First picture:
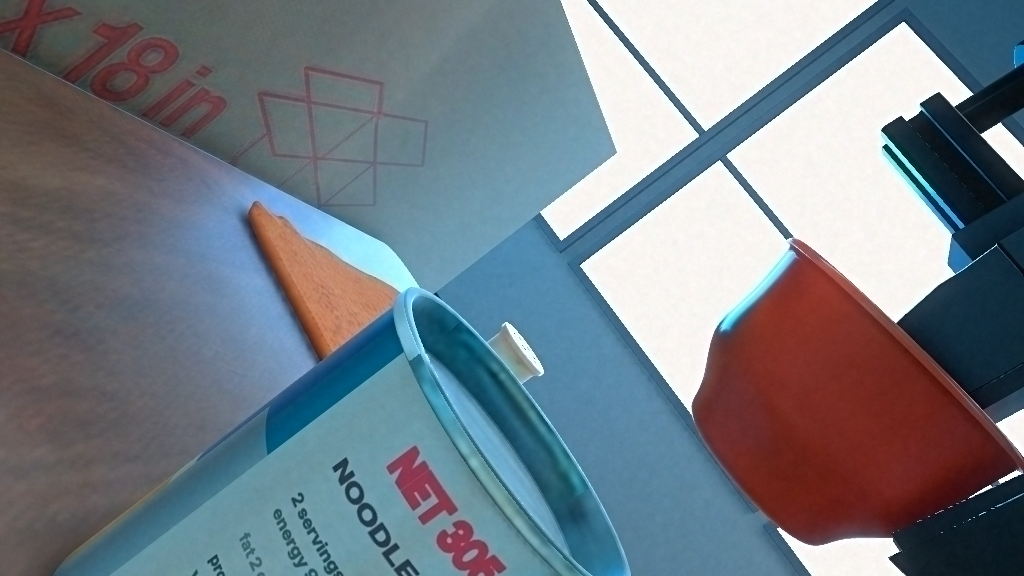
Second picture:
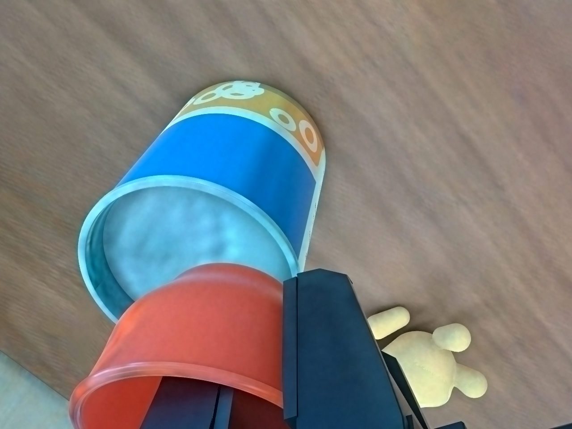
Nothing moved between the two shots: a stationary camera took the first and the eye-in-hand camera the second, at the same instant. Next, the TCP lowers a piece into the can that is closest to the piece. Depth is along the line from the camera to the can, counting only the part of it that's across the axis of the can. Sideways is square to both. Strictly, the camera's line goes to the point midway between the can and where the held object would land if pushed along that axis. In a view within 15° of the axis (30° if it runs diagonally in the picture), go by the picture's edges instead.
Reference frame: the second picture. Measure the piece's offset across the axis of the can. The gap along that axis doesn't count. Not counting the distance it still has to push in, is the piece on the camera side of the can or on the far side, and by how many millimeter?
On the camera side, 24.1 mm.

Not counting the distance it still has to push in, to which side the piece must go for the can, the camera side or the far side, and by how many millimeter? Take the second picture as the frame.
To the far side, 24.1 mm.

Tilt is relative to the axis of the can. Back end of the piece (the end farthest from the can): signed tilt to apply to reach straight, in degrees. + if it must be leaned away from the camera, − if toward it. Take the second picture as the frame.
-8°

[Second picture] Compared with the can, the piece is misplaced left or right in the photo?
Right

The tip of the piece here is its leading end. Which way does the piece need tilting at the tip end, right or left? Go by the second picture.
Right

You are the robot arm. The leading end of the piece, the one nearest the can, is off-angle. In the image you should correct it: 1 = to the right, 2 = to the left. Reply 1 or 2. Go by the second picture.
1
